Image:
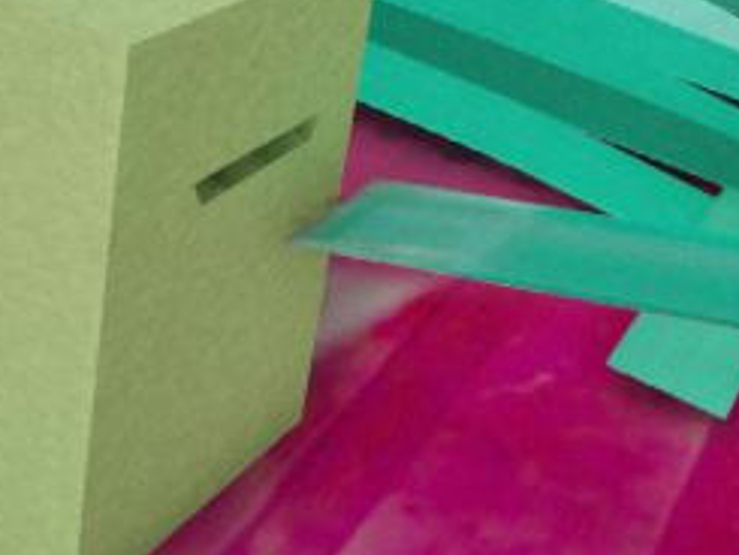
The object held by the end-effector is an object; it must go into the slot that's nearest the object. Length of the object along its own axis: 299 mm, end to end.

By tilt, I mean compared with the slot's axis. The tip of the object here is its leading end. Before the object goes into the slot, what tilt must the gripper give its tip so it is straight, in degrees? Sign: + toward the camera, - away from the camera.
+10°
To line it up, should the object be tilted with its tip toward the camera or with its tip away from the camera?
Tilt it 10° with its tip toward the camera.
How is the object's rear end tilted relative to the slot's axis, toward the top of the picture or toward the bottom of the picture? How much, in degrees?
11° up
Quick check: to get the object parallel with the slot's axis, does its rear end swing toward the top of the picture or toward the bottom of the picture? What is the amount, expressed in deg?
11° down
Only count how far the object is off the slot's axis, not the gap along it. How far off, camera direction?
12.0 mm too far from the camera.
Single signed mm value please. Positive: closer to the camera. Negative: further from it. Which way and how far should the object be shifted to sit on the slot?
12.0
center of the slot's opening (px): [259, 159]
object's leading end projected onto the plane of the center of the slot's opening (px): [304, 200]
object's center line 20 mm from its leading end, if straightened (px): [505, 284]
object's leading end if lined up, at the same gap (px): [284, 169]
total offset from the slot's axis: 12.2 mm
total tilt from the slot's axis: 15°
